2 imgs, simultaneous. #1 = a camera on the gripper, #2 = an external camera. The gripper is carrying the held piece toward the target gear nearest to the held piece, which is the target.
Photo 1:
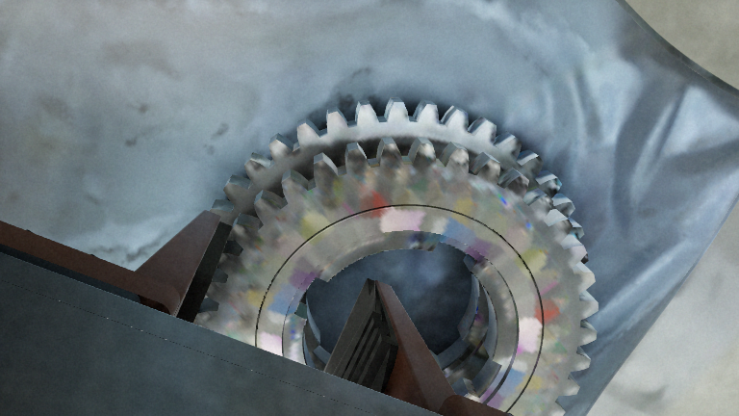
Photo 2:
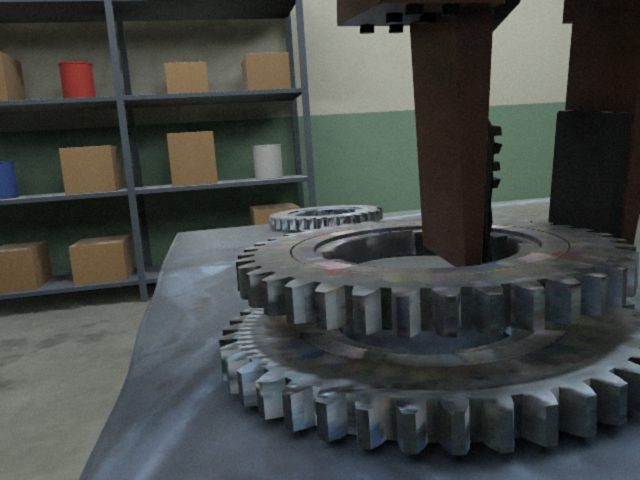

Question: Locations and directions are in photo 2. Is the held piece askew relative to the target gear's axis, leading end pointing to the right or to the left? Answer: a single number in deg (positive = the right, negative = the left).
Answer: -1

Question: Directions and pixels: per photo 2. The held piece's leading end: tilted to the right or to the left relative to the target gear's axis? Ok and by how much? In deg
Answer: 1° left

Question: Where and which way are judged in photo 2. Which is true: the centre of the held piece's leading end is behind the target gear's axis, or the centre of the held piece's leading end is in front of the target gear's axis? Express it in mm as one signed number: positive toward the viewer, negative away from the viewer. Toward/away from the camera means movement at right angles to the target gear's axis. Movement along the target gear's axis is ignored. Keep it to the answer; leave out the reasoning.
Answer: 0

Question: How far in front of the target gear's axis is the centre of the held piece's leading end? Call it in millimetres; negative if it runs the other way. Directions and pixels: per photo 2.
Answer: 0

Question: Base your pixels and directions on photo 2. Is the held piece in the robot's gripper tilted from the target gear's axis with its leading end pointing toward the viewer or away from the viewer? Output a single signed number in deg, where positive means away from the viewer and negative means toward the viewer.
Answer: 1

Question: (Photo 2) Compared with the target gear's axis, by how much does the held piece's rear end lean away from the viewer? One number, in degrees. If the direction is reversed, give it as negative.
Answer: -1
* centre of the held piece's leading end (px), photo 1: (397, 323)
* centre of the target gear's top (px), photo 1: (393, 304)
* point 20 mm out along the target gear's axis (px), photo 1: (404, 345)
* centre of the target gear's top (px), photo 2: (425, 313)
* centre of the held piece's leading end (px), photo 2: (424, 278)
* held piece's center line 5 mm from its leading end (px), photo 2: (423, 259)
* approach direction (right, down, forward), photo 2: [0.07, 0.99, 0.16]
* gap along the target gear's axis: 9 mm
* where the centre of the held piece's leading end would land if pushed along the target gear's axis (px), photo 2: (425, 313)
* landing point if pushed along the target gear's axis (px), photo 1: (392, 305)

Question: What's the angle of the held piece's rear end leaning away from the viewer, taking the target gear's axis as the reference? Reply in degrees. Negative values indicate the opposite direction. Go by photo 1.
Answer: -1
